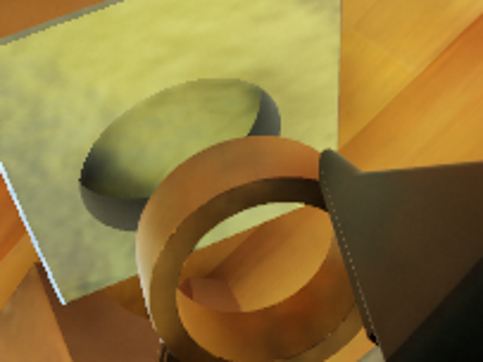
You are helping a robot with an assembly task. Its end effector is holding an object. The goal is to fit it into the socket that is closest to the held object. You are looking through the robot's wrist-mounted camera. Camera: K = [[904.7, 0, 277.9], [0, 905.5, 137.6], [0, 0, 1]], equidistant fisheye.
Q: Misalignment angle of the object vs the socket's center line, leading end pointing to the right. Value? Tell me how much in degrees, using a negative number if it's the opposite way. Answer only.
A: 2.4
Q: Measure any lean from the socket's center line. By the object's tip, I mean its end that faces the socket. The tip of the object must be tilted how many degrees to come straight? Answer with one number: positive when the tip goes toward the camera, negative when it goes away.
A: +25.2°
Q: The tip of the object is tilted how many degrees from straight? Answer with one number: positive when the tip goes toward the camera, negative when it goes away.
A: -25.2°
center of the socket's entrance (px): x=183, y=160
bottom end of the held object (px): x=249, y=239
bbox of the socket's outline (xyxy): [79, 77, 280, 231]
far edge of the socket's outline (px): x=212, y=212
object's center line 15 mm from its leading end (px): x=271, y=287
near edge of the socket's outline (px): x=148, y=96
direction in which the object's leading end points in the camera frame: [-0.27, -0.41, 0.87]
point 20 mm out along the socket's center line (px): x=225, y=241
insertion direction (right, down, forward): [-0.43, -0.69, 0.58]
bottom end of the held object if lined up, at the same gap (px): x=230, y=250
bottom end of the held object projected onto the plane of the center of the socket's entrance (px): x=199, y=150
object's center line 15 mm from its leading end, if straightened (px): x=287, y=307
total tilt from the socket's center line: 25.3°
